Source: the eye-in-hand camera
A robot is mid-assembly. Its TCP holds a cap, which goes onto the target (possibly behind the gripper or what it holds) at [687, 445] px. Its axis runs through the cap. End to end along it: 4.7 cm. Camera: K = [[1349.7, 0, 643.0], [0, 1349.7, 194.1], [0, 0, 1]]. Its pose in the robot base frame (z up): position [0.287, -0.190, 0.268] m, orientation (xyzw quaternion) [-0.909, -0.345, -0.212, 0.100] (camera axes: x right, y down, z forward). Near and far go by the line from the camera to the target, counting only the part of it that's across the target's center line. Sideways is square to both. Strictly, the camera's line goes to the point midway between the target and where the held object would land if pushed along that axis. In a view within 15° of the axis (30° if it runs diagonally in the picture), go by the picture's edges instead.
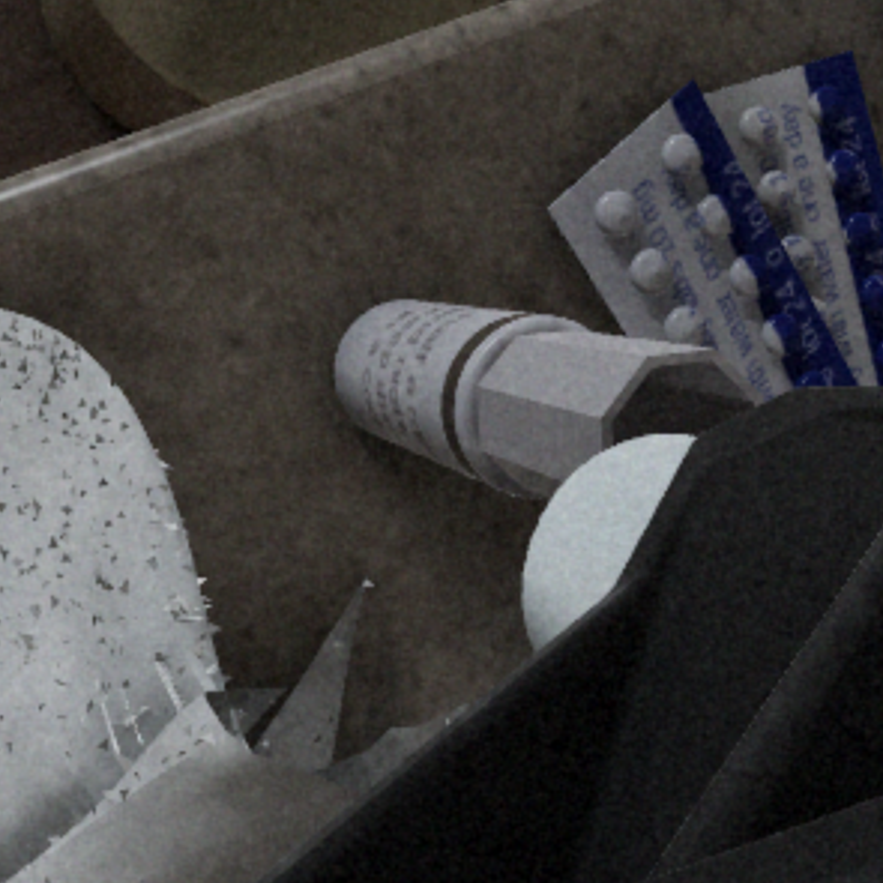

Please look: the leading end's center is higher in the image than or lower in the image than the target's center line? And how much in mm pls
Lower, 14.9 mm

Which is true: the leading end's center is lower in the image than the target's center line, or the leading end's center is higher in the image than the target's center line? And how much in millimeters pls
Lower, 14.9 mm

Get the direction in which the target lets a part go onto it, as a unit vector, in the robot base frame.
[0.00, 0.00, -1.00]

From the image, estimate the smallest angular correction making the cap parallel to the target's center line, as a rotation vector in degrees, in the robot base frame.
[-1, 1, 0]

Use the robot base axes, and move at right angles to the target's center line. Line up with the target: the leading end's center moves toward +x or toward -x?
+x

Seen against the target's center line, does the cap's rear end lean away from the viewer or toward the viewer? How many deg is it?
Toward, 1.0 degrees

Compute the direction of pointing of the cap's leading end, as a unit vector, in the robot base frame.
[0.01, 0.02, -1.00]

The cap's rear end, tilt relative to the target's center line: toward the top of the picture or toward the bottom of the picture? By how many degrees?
Down, 1.1 degrees

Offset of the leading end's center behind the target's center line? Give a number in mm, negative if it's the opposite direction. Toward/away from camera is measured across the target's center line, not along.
-11.0

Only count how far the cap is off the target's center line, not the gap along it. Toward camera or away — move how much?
11.0 mm away from the camera.
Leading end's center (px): (649, 574)
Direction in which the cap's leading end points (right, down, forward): [-0.43, 0.03, 0.90]
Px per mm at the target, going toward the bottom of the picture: 8.2
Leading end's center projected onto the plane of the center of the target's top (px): (570, 537)
